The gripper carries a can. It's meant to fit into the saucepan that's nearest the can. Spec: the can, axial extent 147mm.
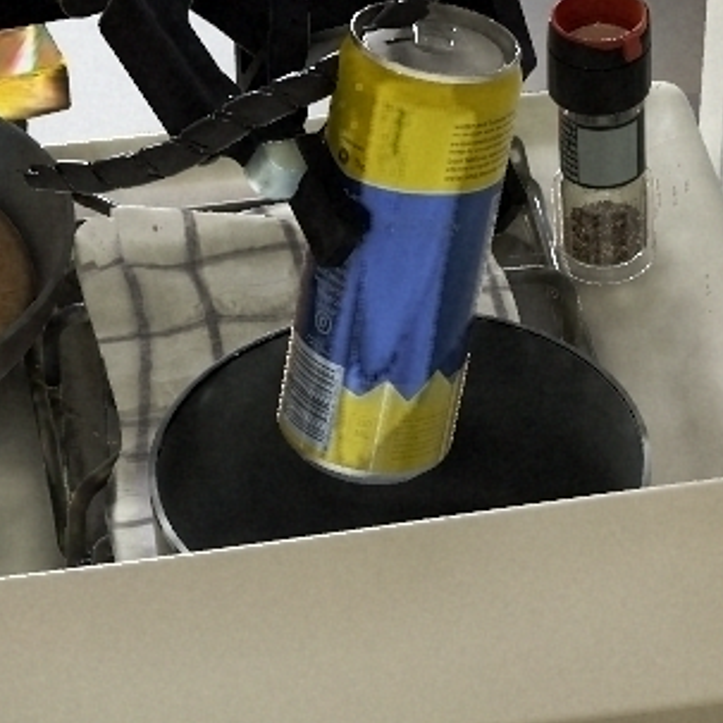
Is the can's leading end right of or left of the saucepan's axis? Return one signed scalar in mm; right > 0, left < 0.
-12

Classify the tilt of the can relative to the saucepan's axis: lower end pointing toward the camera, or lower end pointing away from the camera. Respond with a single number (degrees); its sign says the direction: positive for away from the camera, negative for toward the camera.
-9

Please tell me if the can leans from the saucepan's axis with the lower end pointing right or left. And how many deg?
Left, 10 degrees

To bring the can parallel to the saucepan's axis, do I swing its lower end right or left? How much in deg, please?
Right, 10 degrees
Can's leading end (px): (361, 446)
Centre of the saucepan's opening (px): (399, 459)
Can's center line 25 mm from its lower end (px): (373, 381)
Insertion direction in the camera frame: [0.02, 0.74, 0.67]
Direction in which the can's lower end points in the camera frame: [-0.16, 0.82, 0.55]
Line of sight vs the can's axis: 58 degrees
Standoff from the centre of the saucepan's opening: 5 mm
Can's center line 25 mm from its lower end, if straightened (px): (359, 387)
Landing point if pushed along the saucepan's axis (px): (361, 458)
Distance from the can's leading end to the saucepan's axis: 12 mm
